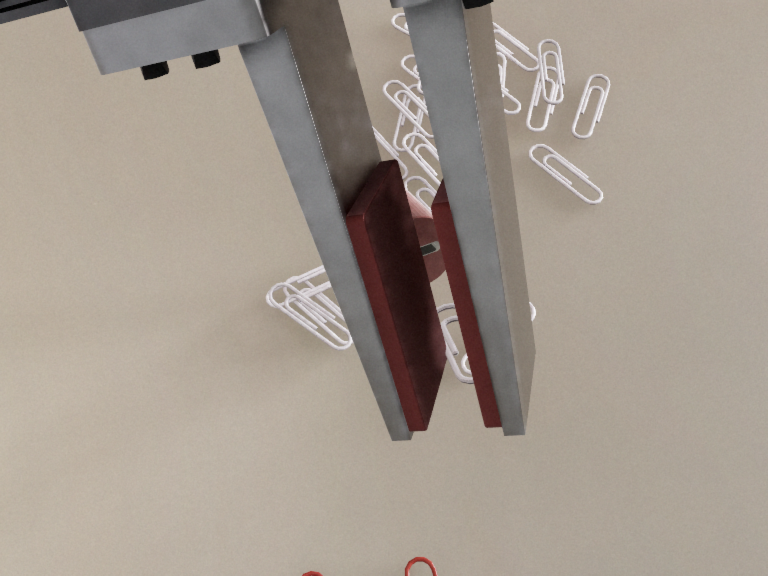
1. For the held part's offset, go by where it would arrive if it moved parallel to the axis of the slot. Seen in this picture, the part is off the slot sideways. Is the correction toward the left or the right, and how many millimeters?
Toward the right, 2.1 mm
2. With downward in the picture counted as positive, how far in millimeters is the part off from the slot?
+3.2 mm
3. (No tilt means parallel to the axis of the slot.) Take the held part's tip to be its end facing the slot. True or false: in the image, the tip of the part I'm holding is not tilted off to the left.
True
